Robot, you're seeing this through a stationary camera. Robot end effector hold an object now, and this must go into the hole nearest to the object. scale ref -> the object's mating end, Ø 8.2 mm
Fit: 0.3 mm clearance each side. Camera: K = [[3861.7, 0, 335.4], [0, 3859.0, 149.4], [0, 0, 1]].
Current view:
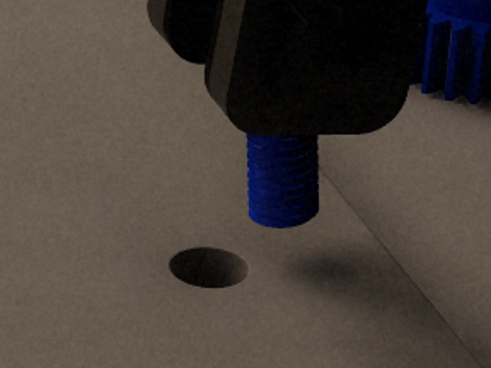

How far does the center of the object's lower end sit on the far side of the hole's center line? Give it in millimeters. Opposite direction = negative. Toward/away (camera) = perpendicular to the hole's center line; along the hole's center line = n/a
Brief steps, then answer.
Leading end at (283, 211), hole at (209, 266)
Gap along the axis ≈ 6.1 mm
Pushed straight in, it lands at (279, 257)
Its miss has a component of 15.5 px to the far side
Scale that way ≈ 4.35 px/mm
Offset = 15.5 / 4.35 = 3.6 mm
So: +3.6
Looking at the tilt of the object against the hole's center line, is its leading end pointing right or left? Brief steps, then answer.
Leading end at (283, 211)
10 mm back along its center line: (282, 135)
If it were straight, that would be at (290, 134)
The difference has a component of 8.3 px left
At about 8.78 px/mm, that's 8.3 / 8.78 = 0.9 mm
Its tail end leans asin(0.9 / 10) = 5° that way, so its leading end points right
So: Right
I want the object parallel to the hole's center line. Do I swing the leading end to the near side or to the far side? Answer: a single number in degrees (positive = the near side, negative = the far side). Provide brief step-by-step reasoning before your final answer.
Leading end at (283, 211)
10 mm back along its center line: (282, 135)
If it were straight, that would be at (290, 134)
The difference has a component of 0.5 px to the near side
At about 4.15 px/mm, that's 0.5 / 4.15 = 0.1 mm
Its tail end leans asin(0.1 / 10) = 1° that way, so its leading end points to the far side
So: +1
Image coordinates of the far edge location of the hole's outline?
(211, 247)
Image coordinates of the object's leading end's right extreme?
(319, 211)
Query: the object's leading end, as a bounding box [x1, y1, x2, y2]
[248, 193, 319, 228]
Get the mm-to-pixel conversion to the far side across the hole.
4.4
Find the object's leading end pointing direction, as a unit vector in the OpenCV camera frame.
[0.01, 0.87, 0.48]
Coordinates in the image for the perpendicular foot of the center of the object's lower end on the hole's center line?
(213, 220)
